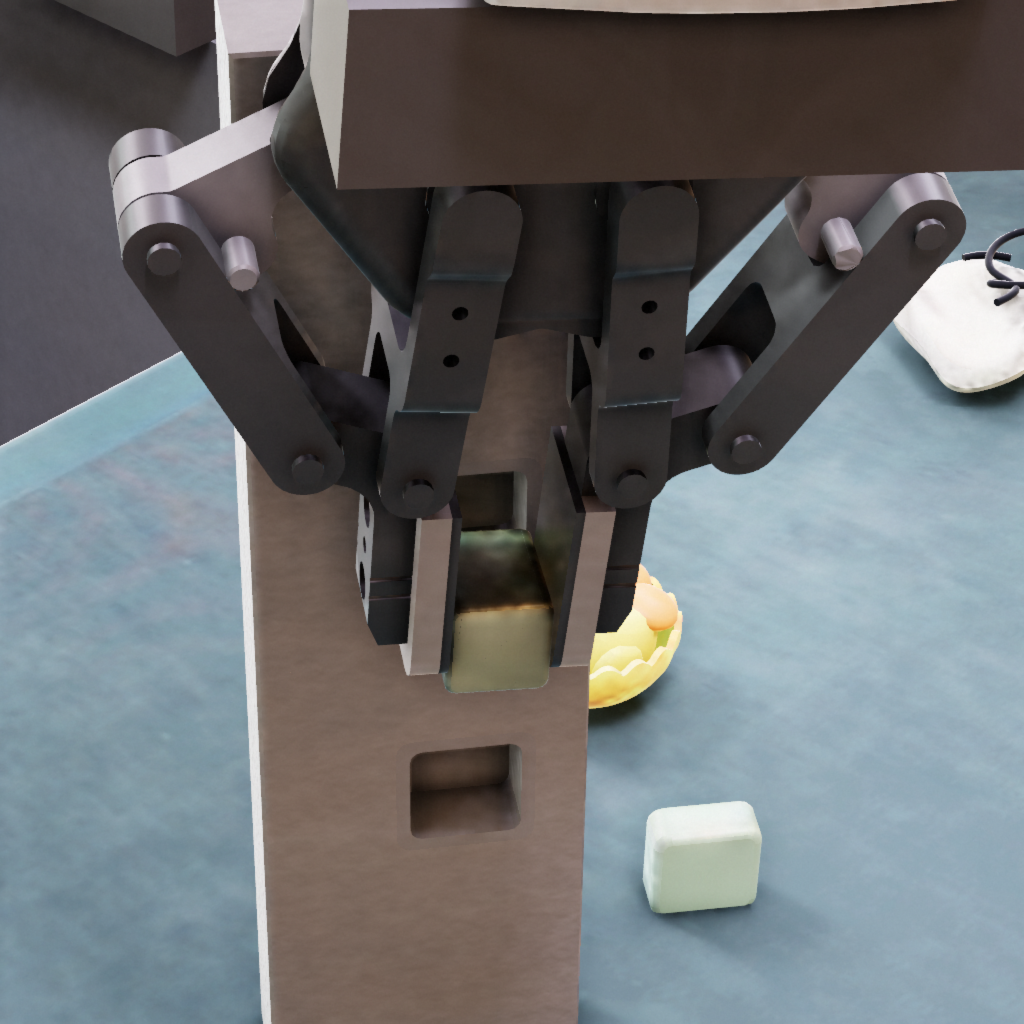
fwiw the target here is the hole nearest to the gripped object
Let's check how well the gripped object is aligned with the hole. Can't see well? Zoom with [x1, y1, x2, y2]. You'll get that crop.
[360, 410, 630, 680]
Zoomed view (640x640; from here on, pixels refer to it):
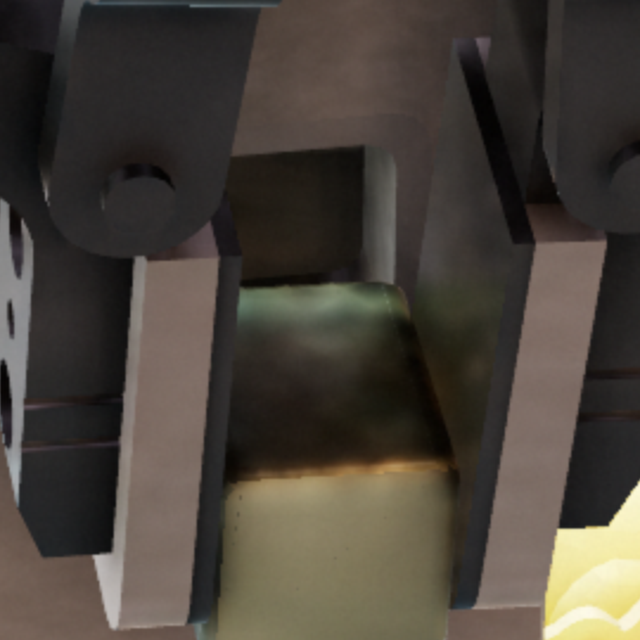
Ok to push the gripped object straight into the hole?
No. Roll the gripped object 3° counterclockwise, as seen from its back end. Then push it straight in.
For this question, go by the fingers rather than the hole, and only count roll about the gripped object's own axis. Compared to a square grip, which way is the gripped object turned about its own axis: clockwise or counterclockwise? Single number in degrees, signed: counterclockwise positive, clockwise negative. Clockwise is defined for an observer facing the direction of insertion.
1
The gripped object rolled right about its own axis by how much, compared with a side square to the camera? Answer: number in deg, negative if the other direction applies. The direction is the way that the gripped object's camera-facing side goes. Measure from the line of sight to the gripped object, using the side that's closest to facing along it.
16
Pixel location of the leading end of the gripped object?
(277, 380)
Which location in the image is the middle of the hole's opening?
(254, 271)
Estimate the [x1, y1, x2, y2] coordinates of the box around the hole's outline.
[112, 142, 396, 398]
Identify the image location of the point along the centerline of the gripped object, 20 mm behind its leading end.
(324, 546)
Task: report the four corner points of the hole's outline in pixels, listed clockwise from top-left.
(112, 166), (396, 142), (392, 373), (114, 398)
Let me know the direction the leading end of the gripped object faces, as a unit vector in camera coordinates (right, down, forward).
[-0.18, -0.58, 0.80]
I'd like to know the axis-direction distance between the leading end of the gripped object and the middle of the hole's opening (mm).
13 mm
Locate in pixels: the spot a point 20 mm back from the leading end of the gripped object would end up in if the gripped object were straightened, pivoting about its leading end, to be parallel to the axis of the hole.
(321, 545)
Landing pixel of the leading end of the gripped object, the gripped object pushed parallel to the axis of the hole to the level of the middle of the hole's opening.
(250, 276)
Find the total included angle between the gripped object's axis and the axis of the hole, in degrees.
1°
